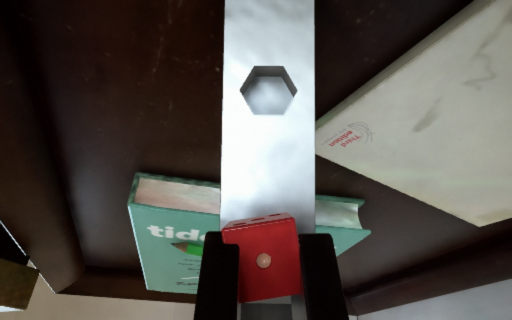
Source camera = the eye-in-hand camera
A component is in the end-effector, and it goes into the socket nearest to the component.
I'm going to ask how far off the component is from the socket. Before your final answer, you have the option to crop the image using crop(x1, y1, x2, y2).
crop(150, 110, 360, 320)
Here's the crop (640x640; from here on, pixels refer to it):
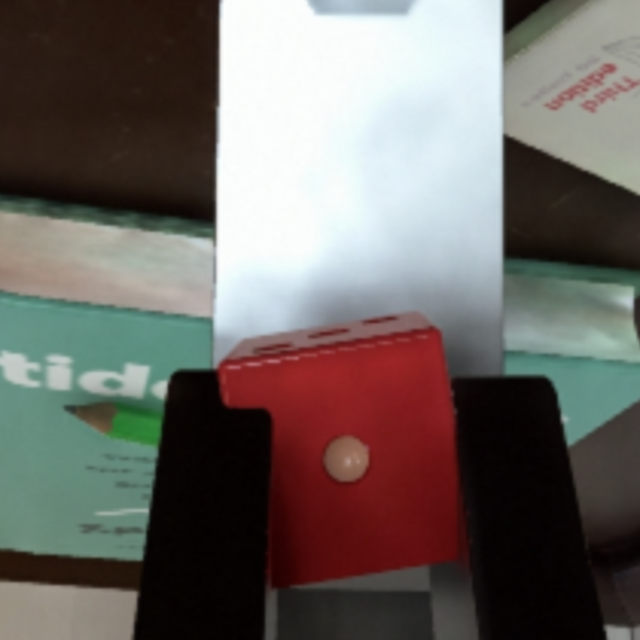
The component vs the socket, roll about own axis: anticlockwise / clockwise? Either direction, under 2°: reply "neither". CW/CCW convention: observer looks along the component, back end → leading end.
Anticlockwise
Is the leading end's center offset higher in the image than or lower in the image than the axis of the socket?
Higher
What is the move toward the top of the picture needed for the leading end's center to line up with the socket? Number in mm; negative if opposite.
-7.6
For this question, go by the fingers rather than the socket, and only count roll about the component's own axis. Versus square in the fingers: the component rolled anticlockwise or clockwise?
Anticlockwise
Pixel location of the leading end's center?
(345, 418)
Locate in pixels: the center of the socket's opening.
(355, 493)
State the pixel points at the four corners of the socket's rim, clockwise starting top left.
(264, 397), (449, 400), (448, 591), (260, 588)
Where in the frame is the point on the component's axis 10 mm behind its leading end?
(346, 444)
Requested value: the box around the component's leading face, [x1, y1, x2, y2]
[237, 309, 453, 528]
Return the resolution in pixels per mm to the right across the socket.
11.7
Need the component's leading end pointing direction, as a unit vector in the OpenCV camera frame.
[0.01, 0.08, 1.00]
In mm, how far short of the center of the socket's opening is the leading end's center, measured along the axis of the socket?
Hard to tell from nearly end-on: probably 5 to 16 mm. A side view would settle it.
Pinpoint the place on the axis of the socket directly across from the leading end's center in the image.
(357, 518)
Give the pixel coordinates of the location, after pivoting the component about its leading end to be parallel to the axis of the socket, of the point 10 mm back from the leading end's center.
(346, 443)
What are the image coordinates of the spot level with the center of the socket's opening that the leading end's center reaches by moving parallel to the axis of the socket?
(344, 402)
